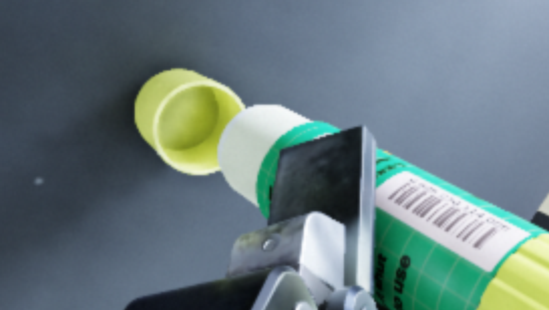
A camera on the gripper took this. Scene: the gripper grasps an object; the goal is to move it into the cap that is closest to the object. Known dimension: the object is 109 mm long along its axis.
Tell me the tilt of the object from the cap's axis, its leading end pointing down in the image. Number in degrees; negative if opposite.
-7
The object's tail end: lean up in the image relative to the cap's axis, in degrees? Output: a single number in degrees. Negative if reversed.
-7
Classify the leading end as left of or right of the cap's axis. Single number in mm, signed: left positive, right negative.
-7.1
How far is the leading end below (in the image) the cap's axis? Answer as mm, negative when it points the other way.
0.0
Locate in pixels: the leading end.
(255, 145)
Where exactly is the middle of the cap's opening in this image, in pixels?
(202, 128)
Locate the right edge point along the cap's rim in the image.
(244, 122)
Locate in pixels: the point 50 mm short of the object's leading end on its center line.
(368, 214)
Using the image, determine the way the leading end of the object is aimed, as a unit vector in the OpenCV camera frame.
[-0.67, -0.35, 0.65]
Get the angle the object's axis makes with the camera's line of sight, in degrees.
37°
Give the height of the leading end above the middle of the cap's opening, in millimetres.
28.2 mm
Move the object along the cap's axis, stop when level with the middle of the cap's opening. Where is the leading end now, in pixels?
(224, 125)
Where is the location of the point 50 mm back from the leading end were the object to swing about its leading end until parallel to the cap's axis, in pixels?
(337, 198)
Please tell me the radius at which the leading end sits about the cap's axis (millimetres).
7.1 mm
